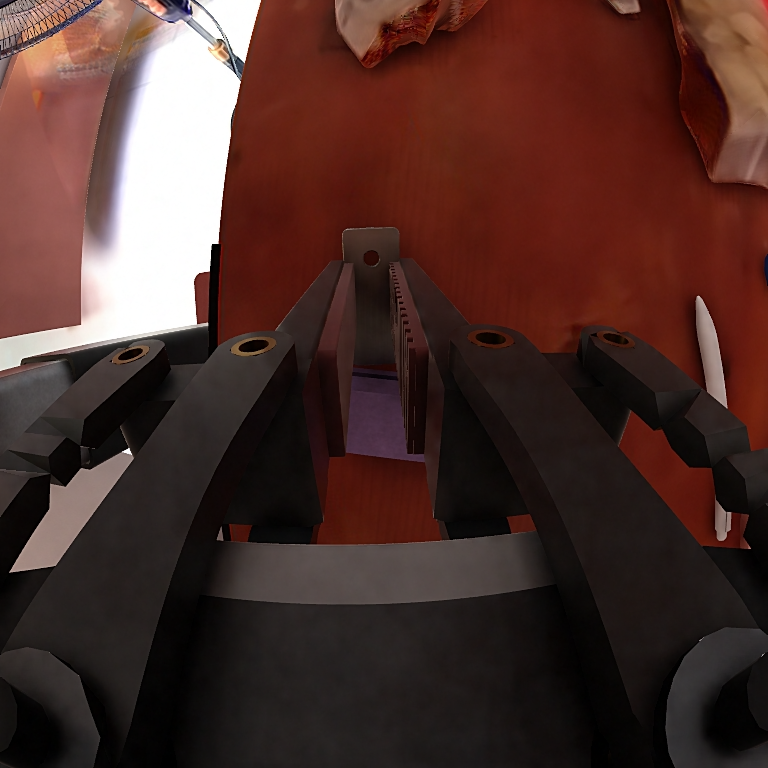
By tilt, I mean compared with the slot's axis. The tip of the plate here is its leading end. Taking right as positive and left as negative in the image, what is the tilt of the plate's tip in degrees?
3°
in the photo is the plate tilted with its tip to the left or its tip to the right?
right
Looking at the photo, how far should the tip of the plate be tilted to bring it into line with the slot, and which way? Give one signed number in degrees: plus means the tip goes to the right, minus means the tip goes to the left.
-3°
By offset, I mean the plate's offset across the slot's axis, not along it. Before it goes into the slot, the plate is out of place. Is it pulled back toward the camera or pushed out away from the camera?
Pushed out
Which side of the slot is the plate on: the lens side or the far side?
the far side
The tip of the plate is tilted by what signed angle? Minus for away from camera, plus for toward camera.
+4°
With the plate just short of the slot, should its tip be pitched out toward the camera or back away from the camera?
Back away from the camera
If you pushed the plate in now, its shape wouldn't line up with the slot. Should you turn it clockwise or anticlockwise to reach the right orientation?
Turn it clockwise.
